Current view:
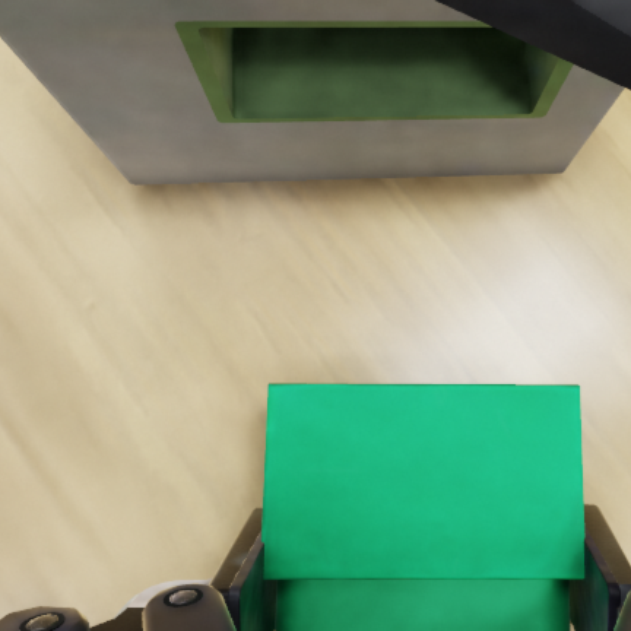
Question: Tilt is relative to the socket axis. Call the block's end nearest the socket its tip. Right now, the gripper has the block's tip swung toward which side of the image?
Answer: Right

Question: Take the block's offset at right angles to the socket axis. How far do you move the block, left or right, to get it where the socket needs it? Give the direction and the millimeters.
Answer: 3.1 mm left

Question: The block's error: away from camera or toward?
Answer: Away from the camera.
